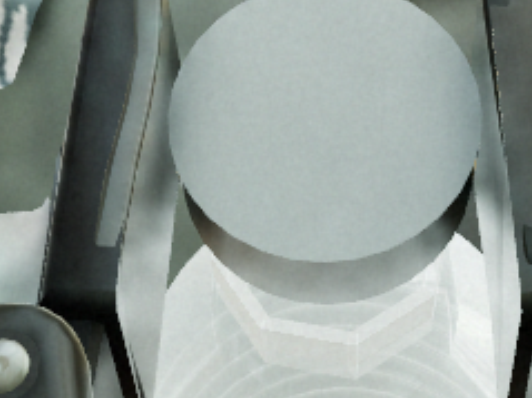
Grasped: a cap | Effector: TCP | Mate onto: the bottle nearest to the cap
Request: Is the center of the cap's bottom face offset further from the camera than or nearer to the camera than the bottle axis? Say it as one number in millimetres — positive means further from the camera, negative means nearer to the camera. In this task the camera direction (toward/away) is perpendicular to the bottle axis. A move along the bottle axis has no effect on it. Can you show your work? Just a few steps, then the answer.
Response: Lower end at (326, 165), bottle at (329, 234)
Gap along the axis ≈ 4.4 mm
Pushed straight on, it lands at (327, 187)
Its miss has a component of 47.6 px further from the camera
Scale that way ≈ 8.48 px/mm
Offset = 47.6 / 8.48 = 5.6 mm
=> +5.6

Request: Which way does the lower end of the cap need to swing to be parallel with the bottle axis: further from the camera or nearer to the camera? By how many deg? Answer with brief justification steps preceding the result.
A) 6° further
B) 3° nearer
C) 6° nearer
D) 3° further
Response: Lower end at (326, 165)
10 mm back along its center line: (324, 122)
If it were straight, that would be at (323, 112)
The difference has a component of 9.9 px nearer to the camera
At about 8.77 px/mm, that's 9.9 / 8.77 = 1.1 mm
Its tail end leans asin(1.1 / 10) = 6° that way, so its lower end points further from the camera
=> C

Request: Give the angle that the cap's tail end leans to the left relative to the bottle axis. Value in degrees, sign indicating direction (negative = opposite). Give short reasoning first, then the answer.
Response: Lower end at (326, 165)
10 mm back along its center line: (324, 122)
If it were straight, that would be at (323, 112)
The difference has a component of 0.1 px to the right
At about 10.45 px/mm, that's 0.1 / 10.45 = 0.0 mm
Its tail end leans asin(0.0 / 10) = 0° that way
=> 0

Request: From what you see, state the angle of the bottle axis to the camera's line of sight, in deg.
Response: 28

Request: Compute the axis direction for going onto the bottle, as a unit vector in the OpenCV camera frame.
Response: [0.06, 0.56, 0.83]

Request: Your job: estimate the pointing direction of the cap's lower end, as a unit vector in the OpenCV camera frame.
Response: [0.05, 0.46, 0.89]
